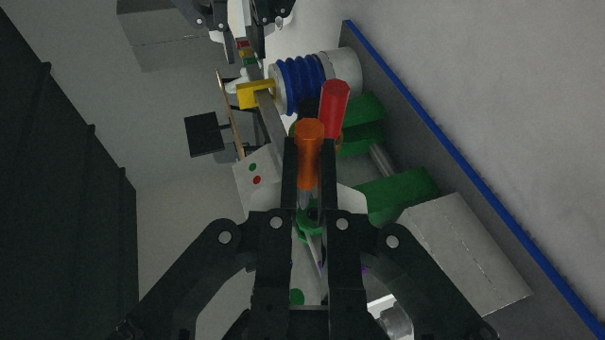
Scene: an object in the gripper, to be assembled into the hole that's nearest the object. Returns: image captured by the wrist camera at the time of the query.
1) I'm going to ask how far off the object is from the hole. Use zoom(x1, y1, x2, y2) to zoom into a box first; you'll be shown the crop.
zoom(260, 160, 360, 260)
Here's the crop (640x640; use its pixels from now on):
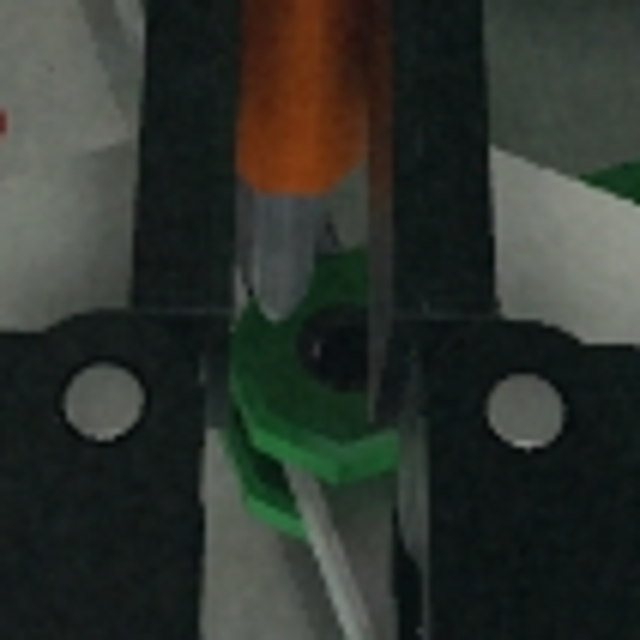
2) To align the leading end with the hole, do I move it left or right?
right
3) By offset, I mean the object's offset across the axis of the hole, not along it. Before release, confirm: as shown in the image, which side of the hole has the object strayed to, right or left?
Left
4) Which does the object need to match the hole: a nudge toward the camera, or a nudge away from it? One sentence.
It needs a nudge away from the camera.
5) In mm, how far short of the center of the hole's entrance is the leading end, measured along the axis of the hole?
12.4 mm
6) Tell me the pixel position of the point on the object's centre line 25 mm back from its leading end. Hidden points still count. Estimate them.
(287, 179)
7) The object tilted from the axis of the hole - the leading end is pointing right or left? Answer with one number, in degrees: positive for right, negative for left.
+1
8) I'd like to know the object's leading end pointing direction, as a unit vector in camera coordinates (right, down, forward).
[-0.03, 0.57, 0.82]
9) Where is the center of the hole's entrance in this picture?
(345, 347)
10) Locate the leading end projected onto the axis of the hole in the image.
(356, 292)
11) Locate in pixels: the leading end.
(278, 309)
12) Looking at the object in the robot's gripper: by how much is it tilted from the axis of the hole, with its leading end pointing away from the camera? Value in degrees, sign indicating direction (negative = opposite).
0
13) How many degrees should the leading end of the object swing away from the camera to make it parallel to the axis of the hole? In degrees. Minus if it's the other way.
0
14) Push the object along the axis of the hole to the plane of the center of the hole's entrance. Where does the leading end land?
(271, 363)
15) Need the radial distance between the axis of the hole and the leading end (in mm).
8.2
